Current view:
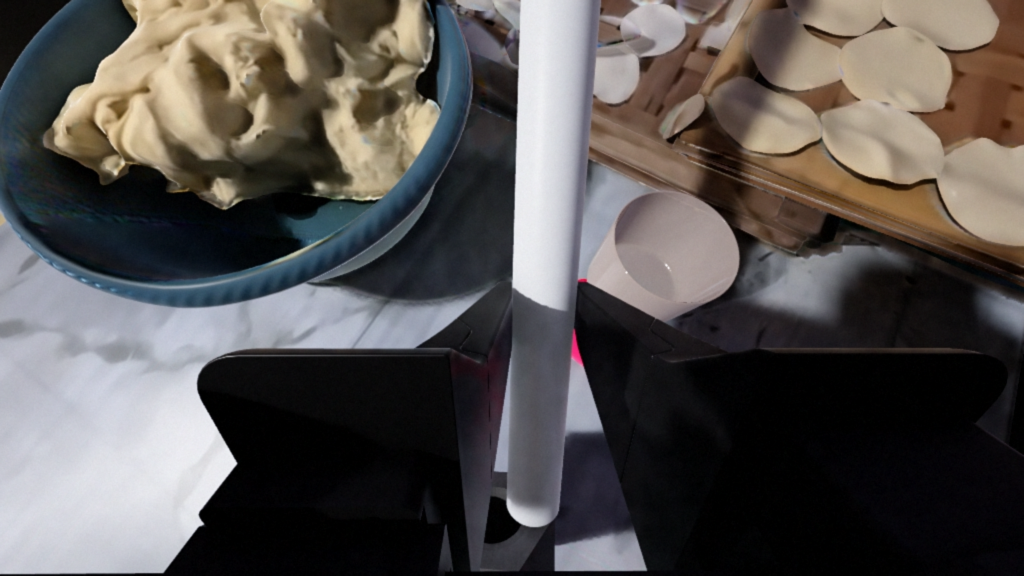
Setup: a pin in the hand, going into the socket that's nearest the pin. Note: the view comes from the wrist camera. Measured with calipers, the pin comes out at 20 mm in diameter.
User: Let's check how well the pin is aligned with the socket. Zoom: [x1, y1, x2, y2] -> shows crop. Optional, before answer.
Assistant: [370, 296, 650, 576]
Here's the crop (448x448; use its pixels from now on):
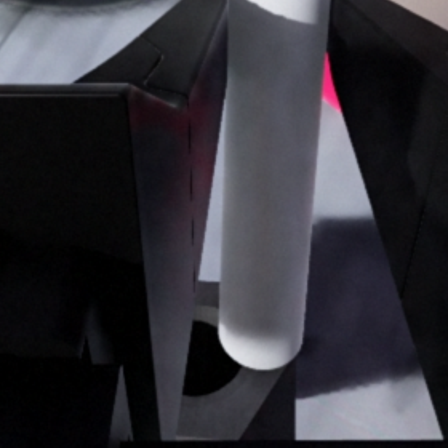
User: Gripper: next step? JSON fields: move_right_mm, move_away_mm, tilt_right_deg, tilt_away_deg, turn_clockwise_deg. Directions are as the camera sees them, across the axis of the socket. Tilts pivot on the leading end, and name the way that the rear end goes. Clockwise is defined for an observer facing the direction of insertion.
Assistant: {"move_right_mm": -15.1, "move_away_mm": -2.1, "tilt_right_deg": -3, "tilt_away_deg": 0, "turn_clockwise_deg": 0}
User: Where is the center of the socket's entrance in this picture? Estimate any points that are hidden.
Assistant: (197, 347)
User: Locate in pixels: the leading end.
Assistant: (260, 330)
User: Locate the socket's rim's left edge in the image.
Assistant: (148, 349)
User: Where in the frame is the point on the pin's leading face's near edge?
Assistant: (264, 370)
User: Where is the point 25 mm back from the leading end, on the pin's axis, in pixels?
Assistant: (265, 243)
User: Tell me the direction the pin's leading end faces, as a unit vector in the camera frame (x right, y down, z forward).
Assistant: [-0.03, 0.96, 0.27]
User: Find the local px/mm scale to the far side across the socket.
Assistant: 3.9
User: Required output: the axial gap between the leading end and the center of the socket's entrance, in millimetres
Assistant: 1.6
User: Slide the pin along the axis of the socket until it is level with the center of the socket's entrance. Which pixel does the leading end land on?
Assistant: (260, 335)
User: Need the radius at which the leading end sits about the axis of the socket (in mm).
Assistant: 15.2
